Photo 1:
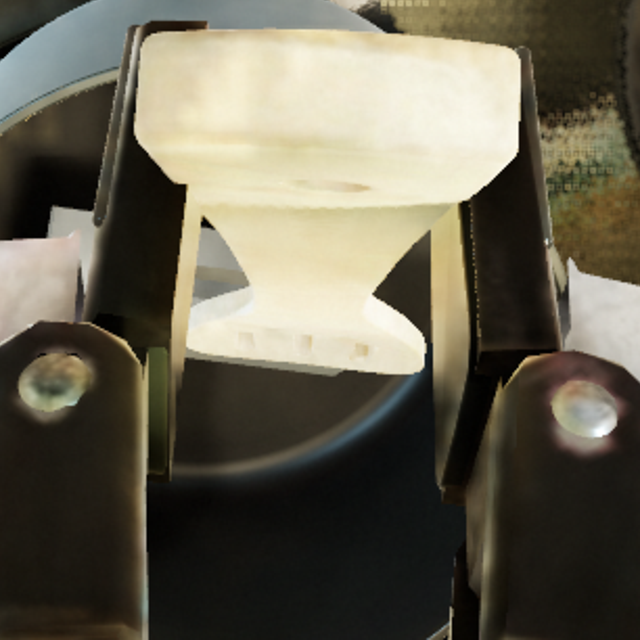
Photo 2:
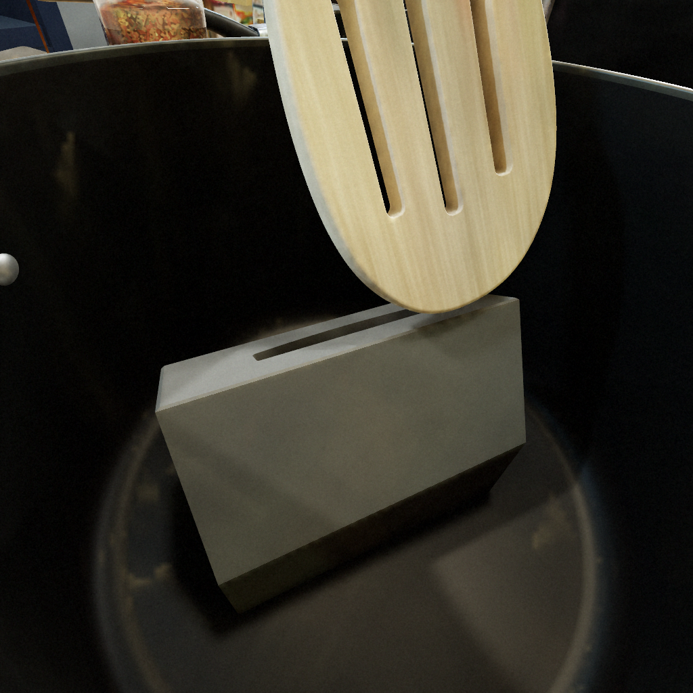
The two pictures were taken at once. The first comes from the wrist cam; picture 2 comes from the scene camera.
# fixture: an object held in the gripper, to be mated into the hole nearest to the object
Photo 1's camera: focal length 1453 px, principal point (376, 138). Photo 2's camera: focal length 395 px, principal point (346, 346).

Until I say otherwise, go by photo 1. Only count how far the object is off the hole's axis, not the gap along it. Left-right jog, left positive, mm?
20.0 mm
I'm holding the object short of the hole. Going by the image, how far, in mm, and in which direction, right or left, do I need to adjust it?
20.0 mm, left
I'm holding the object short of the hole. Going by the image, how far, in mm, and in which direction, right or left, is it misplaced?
20.0 mm, right
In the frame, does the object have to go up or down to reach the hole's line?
It has to go up in the frame.
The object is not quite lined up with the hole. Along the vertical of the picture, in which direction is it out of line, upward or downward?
Downward
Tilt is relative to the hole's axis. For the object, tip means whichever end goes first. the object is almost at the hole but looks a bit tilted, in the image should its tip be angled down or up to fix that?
its tip should be angled down.
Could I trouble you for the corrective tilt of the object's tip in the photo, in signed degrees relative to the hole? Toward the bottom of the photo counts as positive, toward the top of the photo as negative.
+2.9°
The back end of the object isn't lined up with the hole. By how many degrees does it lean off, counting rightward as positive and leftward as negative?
-8.7°
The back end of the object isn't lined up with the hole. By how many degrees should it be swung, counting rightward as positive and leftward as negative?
+8.7°
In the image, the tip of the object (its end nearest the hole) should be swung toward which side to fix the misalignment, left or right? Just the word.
left
